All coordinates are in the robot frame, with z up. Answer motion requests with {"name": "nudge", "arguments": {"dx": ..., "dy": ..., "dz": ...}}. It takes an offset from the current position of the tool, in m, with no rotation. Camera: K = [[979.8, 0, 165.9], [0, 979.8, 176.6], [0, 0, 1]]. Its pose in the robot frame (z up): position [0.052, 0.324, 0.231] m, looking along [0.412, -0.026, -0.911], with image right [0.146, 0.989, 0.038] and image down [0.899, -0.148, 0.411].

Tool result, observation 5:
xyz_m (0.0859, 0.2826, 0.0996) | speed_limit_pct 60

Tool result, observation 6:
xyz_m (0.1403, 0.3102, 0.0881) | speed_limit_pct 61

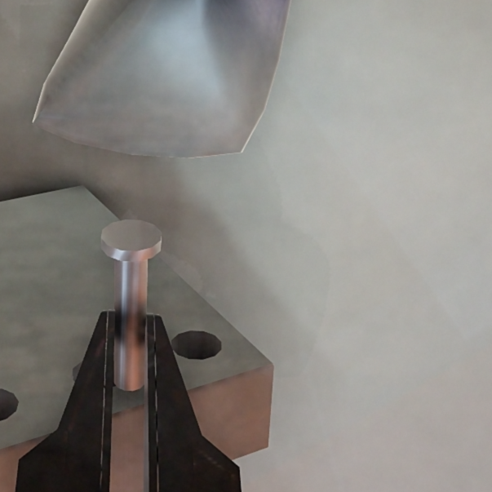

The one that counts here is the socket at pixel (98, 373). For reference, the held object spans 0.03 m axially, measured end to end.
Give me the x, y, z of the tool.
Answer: (0.1403, 0.3102, 0.0881)
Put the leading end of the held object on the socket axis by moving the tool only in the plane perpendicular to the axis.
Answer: {"name": "nudge", "arguments": {"dx": -0.0009, "dy": -0.0056, "dz": -0.0056}}
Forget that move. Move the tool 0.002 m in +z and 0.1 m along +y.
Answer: {"name": "nudge", "arguments": {"dx": 0.0000, "dy": 0.1000, "dz": 0.0020}}
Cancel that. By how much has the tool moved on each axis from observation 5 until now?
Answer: (0.0544, 0.0276, -0.0115)
